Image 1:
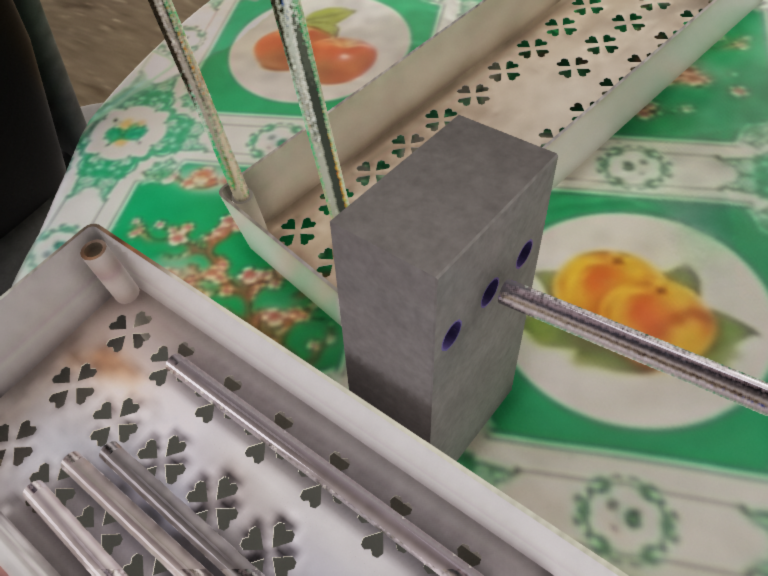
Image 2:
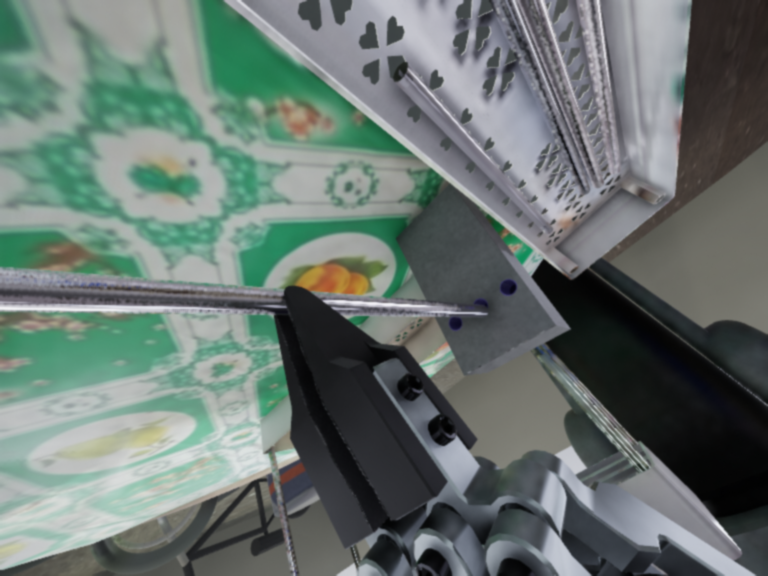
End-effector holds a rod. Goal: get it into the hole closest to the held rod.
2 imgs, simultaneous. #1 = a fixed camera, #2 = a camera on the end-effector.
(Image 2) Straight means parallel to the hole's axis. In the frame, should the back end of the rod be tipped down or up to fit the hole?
up

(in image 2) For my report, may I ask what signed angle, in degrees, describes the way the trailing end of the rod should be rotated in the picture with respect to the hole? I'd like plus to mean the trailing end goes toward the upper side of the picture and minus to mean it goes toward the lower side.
+5°

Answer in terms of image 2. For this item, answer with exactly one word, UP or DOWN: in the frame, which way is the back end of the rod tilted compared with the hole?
DOWN

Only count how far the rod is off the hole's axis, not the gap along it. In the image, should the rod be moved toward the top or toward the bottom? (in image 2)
Top

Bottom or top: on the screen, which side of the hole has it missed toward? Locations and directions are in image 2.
bottom

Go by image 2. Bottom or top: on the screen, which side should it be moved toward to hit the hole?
top

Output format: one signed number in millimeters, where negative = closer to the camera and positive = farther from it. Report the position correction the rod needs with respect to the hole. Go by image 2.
4.0
